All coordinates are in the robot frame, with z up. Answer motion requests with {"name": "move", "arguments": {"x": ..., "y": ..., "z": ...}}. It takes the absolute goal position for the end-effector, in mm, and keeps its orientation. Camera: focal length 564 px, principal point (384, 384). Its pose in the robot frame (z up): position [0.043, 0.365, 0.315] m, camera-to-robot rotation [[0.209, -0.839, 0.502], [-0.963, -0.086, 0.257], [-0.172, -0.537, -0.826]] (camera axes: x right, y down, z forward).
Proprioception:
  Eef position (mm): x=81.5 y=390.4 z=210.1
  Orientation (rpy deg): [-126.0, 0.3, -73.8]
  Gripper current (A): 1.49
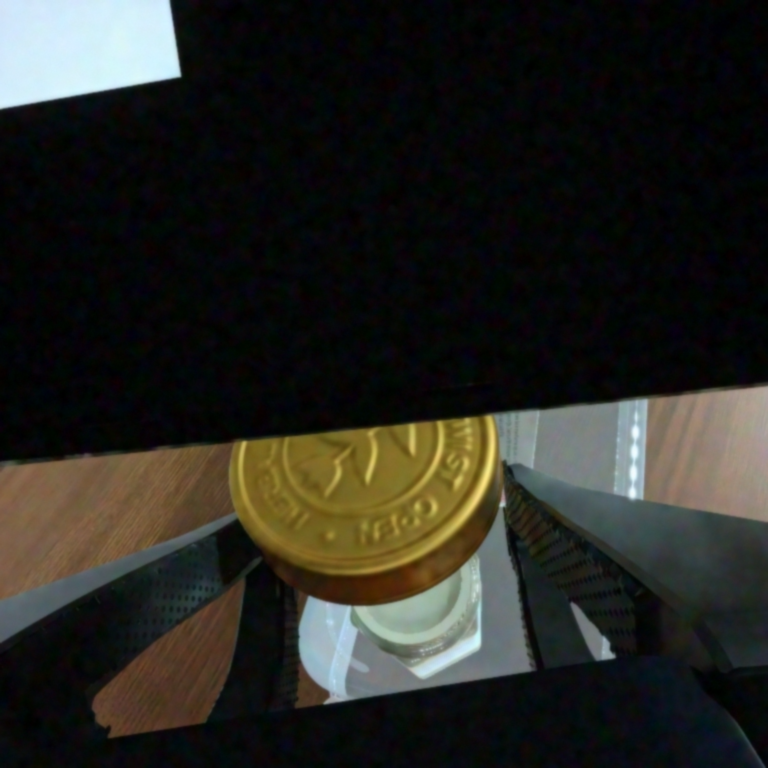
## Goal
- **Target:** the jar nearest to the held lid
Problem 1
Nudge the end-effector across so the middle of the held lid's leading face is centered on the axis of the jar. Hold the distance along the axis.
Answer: {"name": "move", "arguments": {"x": 86.1, "y": 397.3, "z": 210.1}}
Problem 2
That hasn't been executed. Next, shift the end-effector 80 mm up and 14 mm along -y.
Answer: {"name": "move", "arguments": {"x": 81.5, "y": 376.4, "z": 290.1}}
